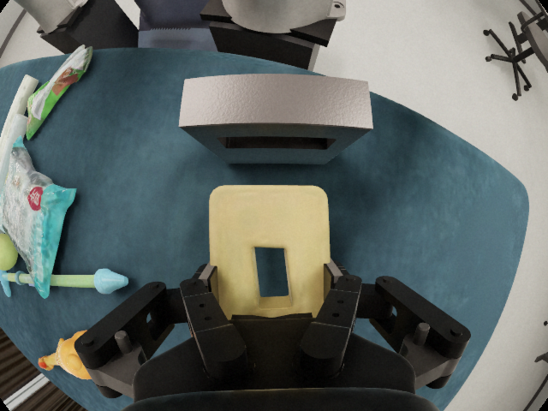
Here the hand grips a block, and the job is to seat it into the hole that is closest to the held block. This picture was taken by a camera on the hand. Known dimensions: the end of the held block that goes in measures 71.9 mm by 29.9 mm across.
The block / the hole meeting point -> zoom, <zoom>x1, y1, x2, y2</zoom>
<zoom>110, 110, 400, 400</zoom>
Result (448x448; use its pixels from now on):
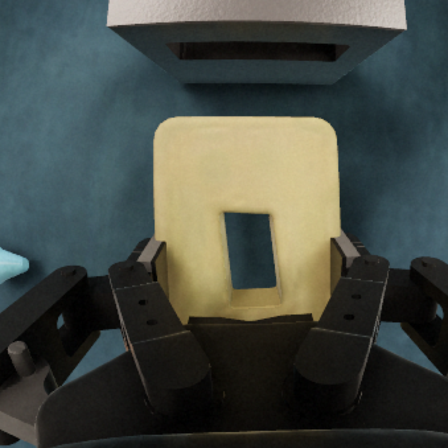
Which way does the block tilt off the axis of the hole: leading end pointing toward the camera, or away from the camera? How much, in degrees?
7 degrees away
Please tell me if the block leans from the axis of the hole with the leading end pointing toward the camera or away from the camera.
Away
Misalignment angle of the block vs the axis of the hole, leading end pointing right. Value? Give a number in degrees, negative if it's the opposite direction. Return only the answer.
0
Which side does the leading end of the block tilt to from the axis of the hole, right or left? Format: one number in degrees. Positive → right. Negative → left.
0
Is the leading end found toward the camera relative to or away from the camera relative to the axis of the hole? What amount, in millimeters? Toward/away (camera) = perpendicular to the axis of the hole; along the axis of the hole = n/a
Can't tell exactly from this view: somewhere between 1 mm away and 11 mm away. I'd look again from closer, or from another side.
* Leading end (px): [245, 122]
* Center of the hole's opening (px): [257, 51]
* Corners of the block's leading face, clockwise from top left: [164, 115], [326, 116], [313, 128], [178, 128]
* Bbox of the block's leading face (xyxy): [164, 115, 326, 128]
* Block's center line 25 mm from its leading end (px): [245, 182]
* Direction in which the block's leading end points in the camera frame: [0.00, -0.99, 0.10]
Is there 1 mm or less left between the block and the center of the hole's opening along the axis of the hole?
No
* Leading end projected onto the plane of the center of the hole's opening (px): [246, 52]
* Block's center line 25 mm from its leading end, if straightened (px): [244, 181]
